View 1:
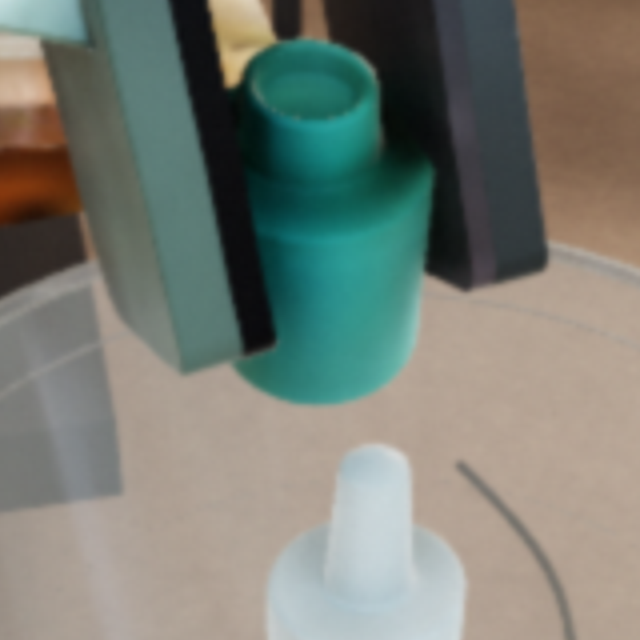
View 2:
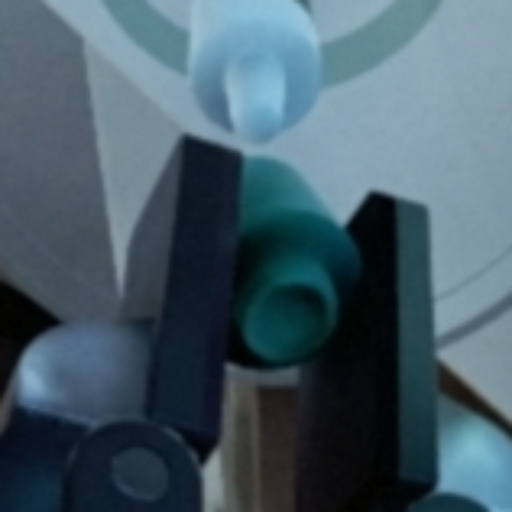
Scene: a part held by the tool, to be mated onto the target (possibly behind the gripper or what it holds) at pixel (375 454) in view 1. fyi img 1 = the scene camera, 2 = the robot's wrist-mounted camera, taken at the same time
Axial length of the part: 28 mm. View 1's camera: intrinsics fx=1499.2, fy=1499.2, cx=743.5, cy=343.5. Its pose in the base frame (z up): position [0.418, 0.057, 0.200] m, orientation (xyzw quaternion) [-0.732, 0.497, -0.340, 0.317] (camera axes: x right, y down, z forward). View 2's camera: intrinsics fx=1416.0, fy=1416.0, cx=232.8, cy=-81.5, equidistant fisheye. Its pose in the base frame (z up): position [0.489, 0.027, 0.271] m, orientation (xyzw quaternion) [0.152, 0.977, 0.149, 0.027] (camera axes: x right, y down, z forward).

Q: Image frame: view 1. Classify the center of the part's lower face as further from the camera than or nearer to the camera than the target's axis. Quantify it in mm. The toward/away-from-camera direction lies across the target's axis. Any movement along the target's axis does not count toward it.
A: 7.5 mm further

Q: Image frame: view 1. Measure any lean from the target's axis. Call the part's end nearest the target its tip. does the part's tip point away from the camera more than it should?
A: yes

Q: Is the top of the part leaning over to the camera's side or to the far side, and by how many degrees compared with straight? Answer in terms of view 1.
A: To the camera's side, 12.7 degrees.
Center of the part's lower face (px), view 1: (317, 327)
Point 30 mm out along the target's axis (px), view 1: (392, 153)
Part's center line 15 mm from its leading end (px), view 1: (313, 203)
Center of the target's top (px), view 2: (257, 128)
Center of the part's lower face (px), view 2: (244, 223)
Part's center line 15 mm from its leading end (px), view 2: (268, 272)
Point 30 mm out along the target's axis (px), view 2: (259, 253)
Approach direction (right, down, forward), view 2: [0.01, -0.30, 0.95]
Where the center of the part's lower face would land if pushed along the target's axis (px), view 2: (244, 192)
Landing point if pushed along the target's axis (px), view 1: (315, 399)

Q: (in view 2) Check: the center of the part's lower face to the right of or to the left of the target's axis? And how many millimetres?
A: 1.7 mm left

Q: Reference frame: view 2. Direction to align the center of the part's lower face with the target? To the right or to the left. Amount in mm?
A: 1.7 mm right
